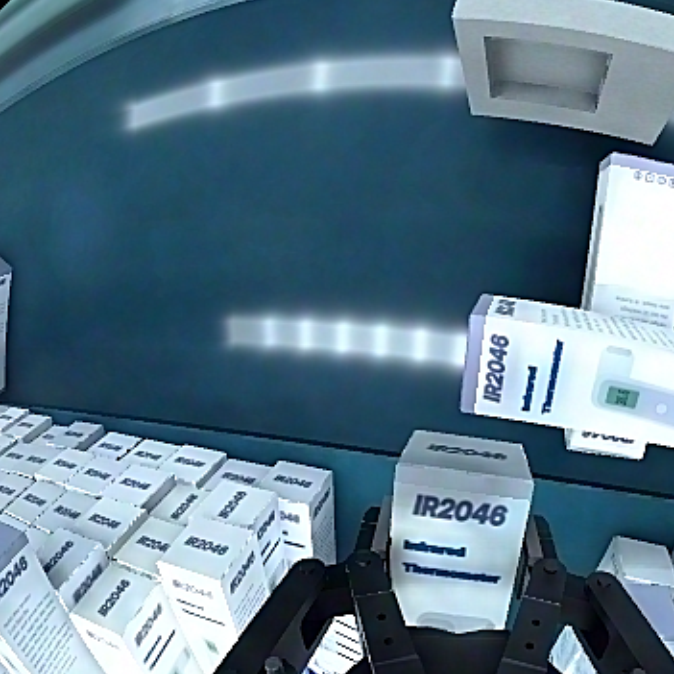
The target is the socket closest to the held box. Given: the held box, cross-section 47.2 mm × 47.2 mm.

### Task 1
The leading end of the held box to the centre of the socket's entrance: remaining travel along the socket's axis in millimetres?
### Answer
163.2 mm
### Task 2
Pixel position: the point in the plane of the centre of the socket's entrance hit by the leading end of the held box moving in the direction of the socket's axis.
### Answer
[531, 73]
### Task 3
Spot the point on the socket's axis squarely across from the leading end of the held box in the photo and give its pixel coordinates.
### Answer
[482, 454]
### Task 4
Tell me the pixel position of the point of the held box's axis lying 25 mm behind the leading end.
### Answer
[458, 511]
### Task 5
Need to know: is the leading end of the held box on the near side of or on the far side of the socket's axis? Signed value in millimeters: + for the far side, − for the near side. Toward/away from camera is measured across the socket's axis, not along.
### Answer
-0.4
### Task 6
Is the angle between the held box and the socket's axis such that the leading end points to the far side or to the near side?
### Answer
near side
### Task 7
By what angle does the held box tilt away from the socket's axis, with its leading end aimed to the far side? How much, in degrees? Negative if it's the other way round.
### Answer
-6.4
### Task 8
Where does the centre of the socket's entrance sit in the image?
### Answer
[545, 76]
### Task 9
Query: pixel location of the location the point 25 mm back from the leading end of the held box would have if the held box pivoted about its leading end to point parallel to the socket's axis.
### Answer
[457, 513]
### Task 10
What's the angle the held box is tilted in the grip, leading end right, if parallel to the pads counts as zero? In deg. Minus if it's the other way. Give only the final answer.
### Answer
3.7
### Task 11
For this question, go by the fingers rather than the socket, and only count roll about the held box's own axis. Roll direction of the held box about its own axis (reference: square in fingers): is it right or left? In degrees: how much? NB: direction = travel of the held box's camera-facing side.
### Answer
3.1 degrees left
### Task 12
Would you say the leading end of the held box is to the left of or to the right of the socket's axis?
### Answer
left
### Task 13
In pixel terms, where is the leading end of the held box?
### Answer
[467, 452]
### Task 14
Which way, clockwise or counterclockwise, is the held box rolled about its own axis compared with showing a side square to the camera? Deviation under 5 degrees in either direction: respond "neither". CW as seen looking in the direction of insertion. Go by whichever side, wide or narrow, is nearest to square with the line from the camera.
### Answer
neither
